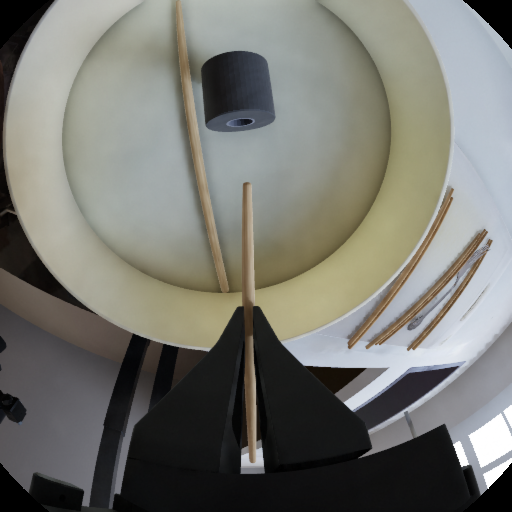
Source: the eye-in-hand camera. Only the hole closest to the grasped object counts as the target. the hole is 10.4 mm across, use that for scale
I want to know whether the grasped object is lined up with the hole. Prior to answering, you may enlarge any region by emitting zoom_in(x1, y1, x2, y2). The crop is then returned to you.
zoom_in(150, 90, 340, 280)
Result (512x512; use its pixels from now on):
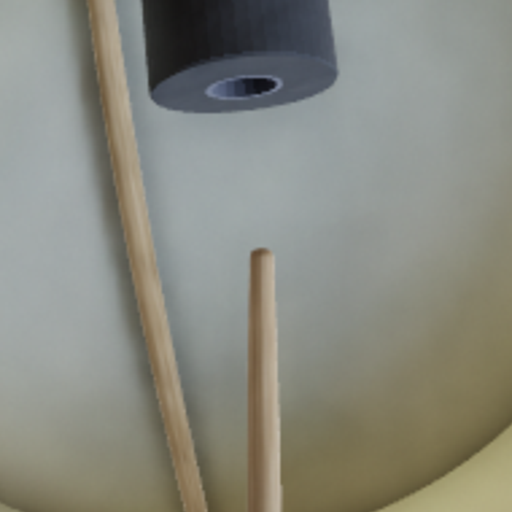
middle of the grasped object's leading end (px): [261, 248]
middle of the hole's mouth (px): [244, 87]
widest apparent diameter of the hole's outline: 66 px
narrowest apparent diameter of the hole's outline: 19 px
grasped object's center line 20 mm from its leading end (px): [262, 376]
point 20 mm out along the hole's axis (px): [257, 207]
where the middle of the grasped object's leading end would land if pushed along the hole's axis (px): [242, 84]
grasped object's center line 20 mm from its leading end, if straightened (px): [276, 375]
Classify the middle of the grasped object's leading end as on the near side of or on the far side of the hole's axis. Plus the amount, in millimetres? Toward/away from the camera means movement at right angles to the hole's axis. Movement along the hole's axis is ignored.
near side, 2.0 mm
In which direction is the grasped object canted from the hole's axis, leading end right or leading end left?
right
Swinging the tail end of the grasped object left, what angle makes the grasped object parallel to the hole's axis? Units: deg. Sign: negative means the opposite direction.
-6
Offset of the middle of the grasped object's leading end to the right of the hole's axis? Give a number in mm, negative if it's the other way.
-0.2
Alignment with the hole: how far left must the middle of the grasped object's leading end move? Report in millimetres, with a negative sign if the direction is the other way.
-0.2
